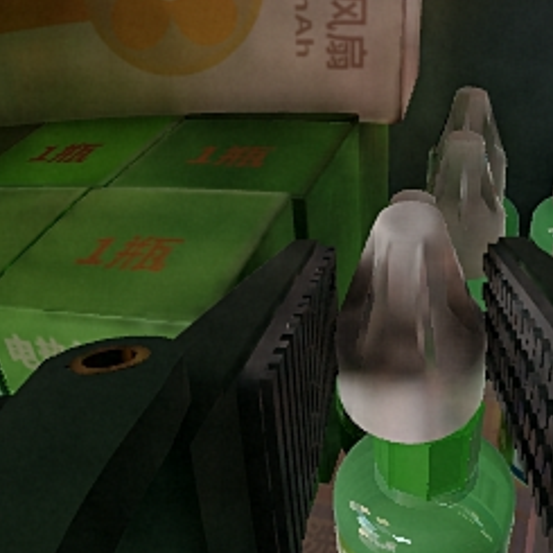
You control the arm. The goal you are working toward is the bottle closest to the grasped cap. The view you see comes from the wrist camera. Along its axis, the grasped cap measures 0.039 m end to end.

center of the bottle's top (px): (429, 404)
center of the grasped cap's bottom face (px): (411, 383)
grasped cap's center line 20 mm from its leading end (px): (410, 308)
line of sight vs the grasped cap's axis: 38.1 deg
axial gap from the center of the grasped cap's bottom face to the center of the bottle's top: 5 mm
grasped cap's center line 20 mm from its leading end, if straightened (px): (413, 295)
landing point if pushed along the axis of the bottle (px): (410, 404)

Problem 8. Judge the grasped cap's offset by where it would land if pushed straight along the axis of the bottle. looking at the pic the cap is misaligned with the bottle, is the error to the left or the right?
to the left

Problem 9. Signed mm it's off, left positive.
4 mm

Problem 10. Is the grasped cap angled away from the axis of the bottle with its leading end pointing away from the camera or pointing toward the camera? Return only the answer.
away

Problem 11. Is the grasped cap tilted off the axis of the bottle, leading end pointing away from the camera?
yes
